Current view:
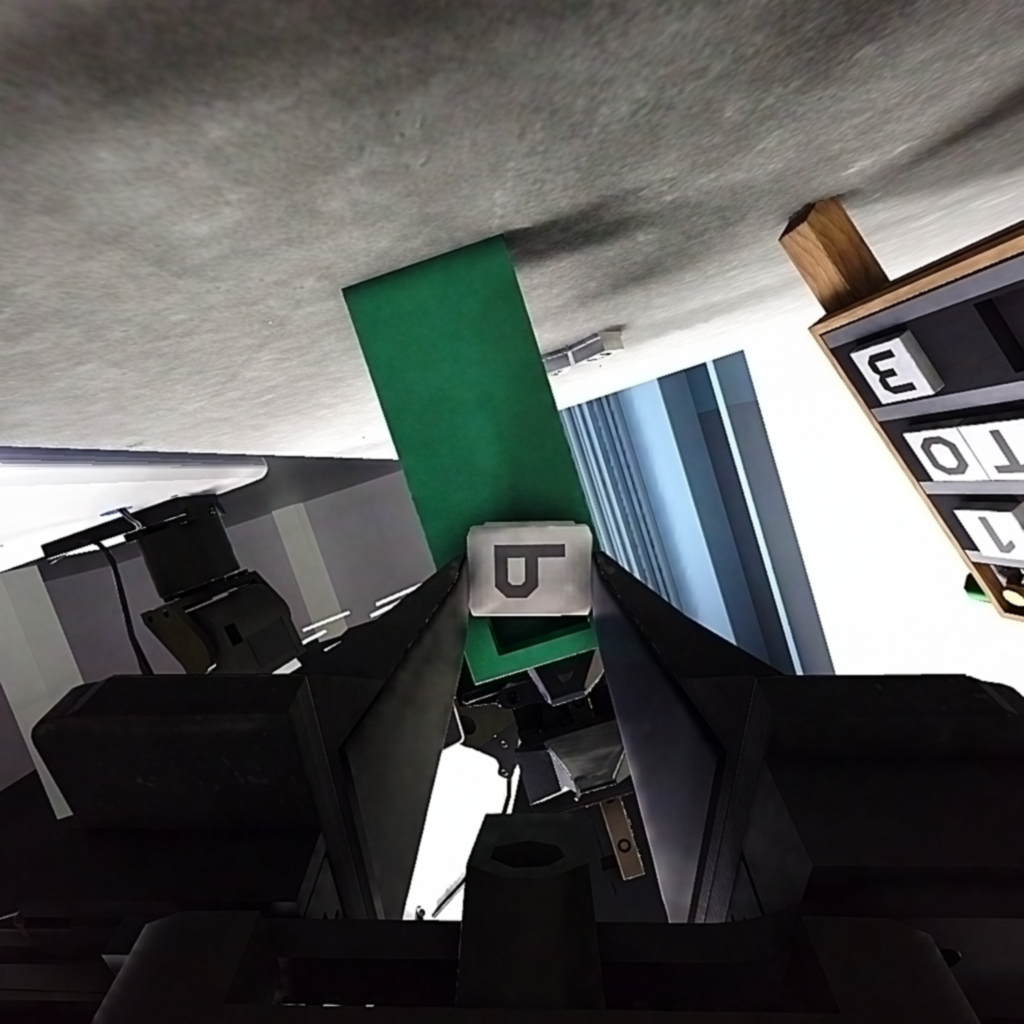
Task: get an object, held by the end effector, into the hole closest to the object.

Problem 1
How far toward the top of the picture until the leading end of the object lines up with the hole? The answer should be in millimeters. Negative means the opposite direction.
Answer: -10.4

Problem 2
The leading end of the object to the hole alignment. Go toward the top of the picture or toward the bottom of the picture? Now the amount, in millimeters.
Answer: 10.4 mm down

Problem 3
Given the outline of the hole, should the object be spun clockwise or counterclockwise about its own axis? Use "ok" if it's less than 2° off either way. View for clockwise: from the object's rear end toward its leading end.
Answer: counterclockwise

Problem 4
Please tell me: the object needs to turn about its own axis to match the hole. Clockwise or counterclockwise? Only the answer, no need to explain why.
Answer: counterclockwise
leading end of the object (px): [529, 563]
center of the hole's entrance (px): [530, 598]
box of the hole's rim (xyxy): [469, 539, 591, 656]
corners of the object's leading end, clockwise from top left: [484, 521], [573, 520], [574, 603], [486, 604]
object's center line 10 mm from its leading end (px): [529, 570]
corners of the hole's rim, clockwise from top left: [469, 569], [563, 539], [591, 627], [498, 656]
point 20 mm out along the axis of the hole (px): [531, 619]

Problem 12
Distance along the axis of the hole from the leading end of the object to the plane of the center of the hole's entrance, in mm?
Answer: Can't tell exactly when looking along the axis: roughly 0 to 6 mm. A side view would settle it.
